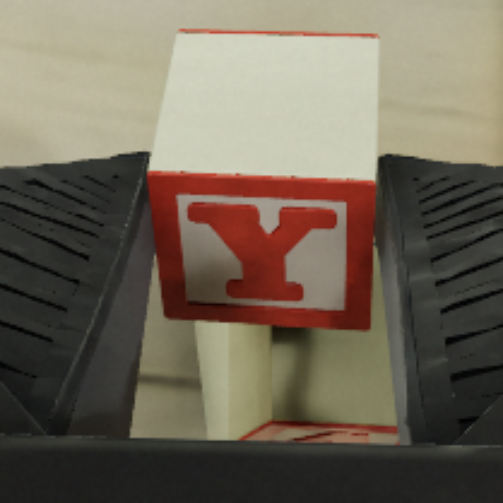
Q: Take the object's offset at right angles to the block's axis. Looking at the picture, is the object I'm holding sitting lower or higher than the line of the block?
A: higher
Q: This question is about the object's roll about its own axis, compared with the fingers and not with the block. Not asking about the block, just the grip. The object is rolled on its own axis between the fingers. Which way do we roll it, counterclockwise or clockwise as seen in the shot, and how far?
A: Counterclockwise, 4.3°
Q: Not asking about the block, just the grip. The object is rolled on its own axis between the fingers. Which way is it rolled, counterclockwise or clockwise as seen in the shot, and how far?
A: Clockwise, 4.3°
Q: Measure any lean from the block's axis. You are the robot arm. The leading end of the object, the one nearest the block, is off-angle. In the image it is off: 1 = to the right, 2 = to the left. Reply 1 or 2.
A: 1
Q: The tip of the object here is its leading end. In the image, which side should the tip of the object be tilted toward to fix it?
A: Left
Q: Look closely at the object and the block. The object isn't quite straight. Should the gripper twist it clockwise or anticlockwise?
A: anticlockwise
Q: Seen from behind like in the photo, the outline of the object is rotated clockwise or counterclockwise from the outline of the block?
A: clockwise
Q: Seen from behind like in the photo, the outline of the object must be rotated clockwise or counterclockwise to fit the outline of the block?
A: counterclockwise
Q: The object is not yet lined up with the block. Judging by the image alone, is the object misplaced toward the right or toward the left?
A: Toward the left
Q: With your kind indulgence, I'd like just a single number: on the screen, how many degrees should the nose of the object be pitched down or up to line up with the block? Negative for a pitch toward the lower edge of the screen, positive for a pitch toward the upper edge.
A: +26.8°
